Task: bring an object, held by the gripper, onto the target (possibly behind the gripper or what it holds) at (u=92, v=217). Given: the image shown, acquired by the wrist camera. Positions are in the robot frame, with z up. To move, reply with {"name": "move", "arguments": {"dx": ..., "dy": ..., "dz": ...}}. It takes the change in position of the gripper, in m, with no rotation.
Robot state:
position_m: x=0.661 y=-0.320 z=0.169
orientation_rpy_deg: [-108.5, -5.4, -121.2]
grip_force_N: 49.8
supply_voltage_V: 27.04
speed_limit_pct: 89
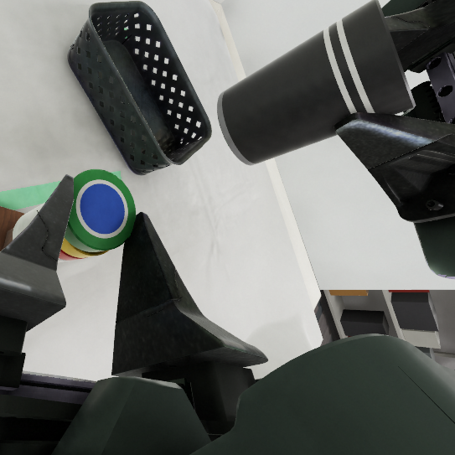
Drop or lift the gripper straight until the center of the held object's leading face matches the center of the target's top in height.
{"name": "move", "arguments": {"dx": 0.000, "dy": 0.000, "dz": -0.003}}
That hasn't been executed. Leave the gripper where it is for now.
{"name": "move", "arguments": {"dx": 0.000, "dy": 0.000, "dz": 0.000}}
